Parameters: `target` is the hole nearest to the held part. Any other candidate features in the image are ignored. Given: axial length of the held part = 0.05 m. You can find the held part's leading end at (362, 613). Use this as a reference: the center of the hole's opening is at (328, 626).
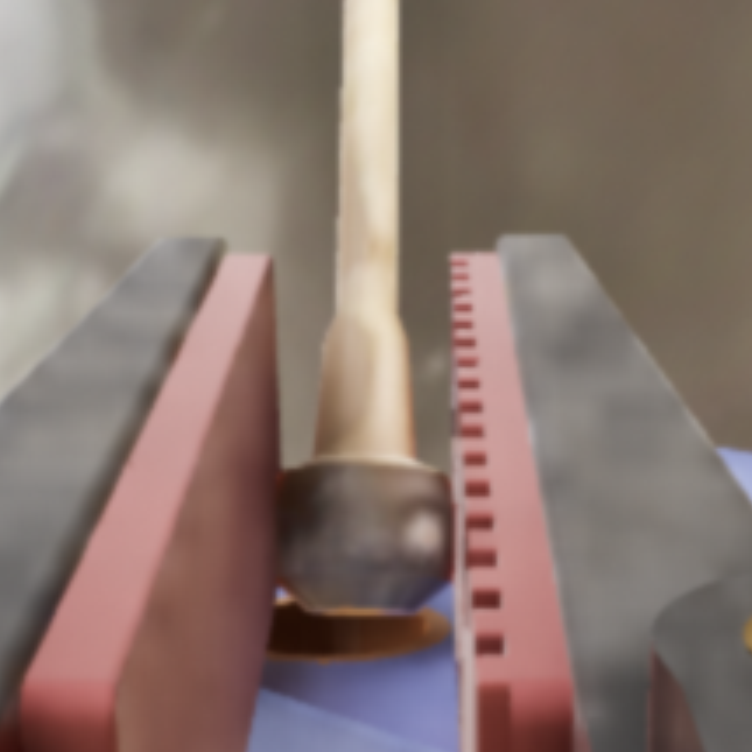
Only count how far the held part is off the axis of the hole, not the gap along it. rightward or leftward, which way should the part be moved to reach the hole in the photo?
leftward

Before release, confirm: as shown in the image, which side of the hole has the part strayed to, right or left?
Right
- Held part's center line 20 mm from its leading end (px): (366, 311)

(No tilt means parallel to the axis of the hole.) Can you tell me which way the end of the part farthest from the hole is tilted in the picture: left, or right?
Right

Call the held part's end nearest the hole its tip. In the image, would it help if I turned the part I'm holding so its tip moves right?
Yes

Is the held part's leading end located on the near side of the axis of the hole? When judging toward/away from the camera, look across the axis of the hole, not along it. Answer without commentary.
Yes
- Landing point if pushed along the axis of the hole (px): (362, 646)

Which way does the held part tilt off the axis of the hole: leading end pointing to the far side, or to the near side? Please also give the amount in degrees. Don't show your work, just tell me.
Near side, 20°

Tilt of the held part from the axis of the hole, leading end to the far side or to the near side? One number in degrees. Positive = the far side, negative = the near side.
-20
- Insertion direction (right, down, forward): [0.00, 0.96, 0.28]

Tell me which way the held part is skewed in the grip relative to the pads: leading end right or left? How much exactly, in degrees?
Left, 1°
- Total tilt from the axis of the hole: 20°
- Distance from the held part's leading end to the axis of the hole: 5.1 mm
